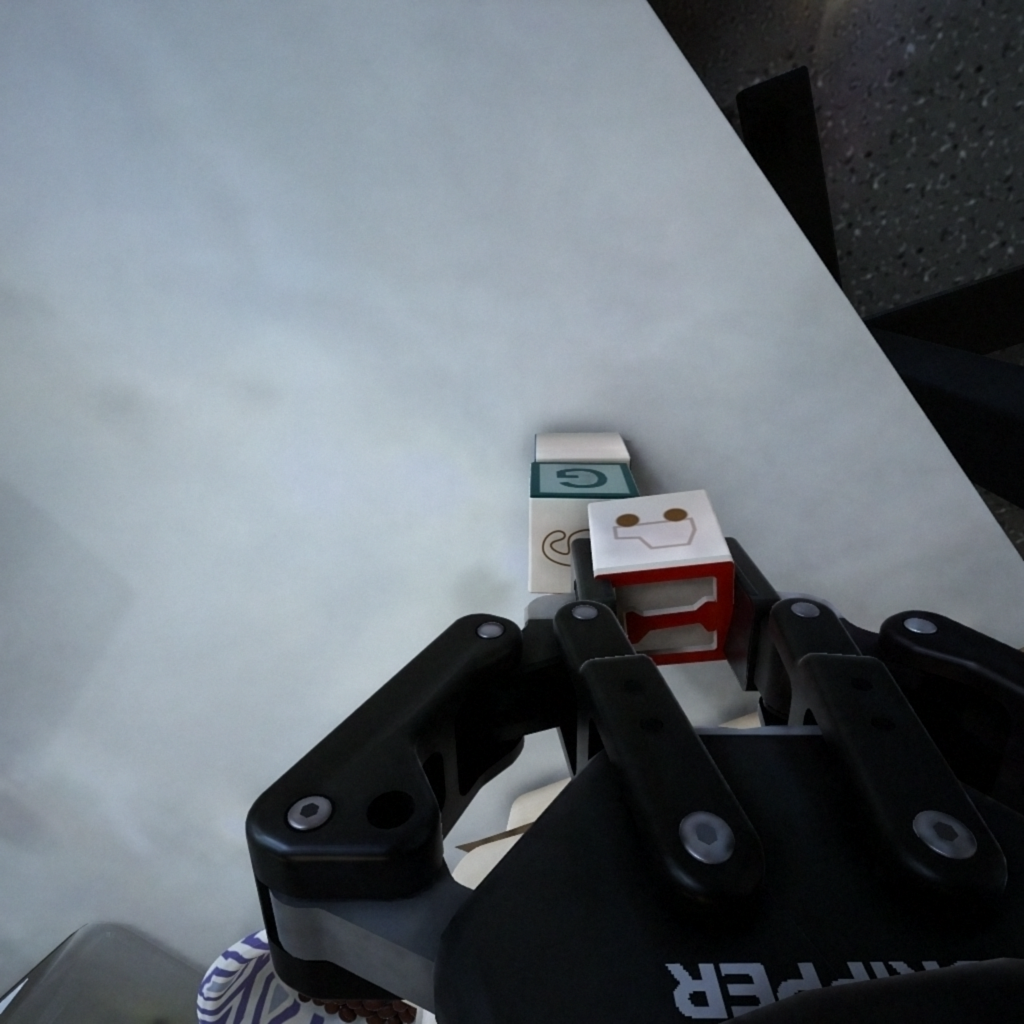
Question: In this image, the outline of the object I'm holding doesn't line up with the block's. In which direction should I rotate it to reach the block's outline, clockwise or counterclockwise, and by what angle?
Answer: Clockwise, 9°.
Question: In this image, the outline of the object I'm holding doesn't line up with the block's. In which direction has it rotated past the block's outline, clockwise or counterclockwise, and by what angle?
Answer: Counterclockwise, 9°.
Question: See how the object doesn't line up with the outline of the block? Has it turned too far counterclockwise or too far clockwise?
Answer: counterclockwise
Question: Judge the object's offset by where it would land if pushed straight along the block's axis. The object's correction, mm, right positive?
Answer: -17.5 mm
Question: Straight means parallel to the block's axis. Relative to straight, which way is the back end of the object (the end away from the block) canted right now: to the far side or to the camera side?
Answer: Far side
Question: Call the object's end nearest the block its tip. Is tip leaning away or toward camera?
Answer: toward
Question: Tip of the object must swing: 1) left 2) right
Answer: 1
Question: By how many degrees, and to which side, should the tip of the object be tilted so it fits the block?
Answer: 4° to the left
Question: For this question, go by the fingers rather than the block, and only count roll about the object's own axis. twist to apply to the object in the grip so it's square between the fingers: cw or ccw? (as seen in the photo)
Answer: cw
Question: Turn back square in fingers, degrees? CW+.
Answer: +9°
